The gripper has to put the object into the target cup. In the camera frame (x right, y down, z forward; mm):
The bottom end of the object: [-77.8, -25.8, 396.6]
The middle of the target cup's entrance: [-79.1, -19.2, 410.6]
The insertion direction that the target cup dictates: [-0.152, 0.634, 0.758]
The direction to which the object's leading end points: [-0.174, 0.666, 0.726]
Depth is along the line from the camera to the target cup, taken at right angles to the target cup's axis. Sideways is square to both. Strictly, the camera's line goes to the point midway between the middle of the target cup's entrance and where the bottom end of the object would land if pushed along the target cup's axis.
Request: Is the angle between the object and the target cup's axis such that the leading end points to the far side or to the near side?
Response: near side
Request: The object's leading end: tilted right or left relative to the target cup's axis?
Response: left
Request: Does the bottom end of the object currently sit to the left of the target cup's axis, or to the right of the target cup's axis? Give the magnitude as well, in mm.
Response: left, 1 mm
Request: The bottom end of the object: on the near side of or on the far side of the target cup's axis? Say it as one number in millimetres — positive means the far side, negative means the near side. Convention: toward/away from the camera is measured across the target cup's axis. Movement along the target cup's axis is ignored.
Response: -4
